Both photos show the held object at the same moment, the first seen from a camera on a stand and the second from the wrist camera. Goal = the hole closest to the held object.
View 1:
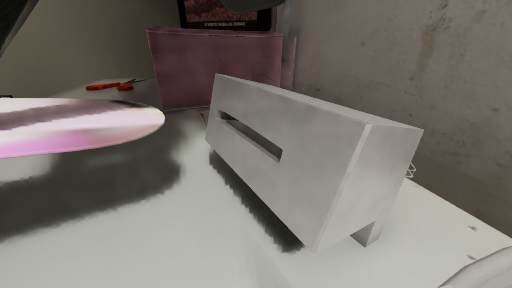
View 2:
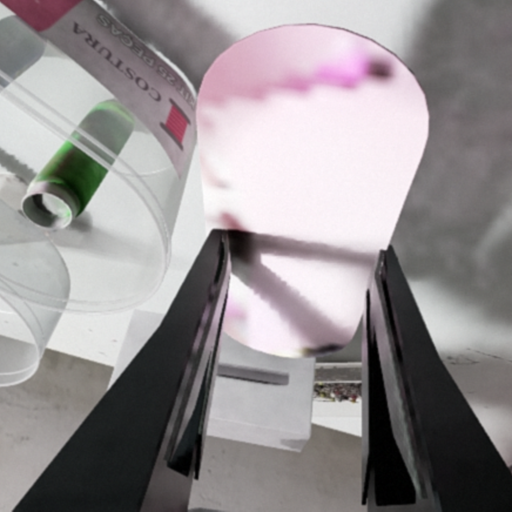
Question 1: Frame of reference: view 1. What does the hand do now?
Swing the held object's tail end 7 degrees toward the top of the picture, pivoting on its leading end. Shift the held object 4.3 mm toward the bottom of the picture and 18.5 mm toward the viewer. Then guide it straight in.

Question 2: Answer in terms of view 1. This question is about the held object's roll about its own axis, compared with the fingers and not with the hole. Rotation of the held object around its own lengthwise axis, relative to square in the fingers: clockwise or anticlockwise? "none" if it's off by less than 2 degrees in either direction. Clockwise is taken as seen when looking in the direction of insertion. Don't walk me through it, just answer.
Clockwise
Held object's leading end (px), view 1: (163, 114)
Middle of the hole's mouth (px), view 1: (241, 129)
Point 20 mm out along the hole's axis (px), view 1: (194, 127)
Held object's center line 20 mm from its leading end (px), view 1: (102, 117)
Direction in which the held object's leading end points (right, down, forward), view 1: [0.81, -0.13, 0.57]
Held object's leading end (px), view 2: (277, 354)
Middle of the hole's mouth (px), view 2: (228, 370)
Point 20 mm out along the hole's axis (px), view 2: (227, 355)
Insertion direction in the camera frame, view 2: [-0.02, 0.63, 0.78]
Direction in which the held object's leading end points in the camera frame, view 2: [-0.02, 0.71, 0.70]
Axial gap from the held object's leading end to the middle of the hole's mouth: 26.6 mm
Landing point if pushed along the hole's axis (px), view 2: (273, 375)
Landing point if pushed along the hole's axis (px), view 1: (222, 118)
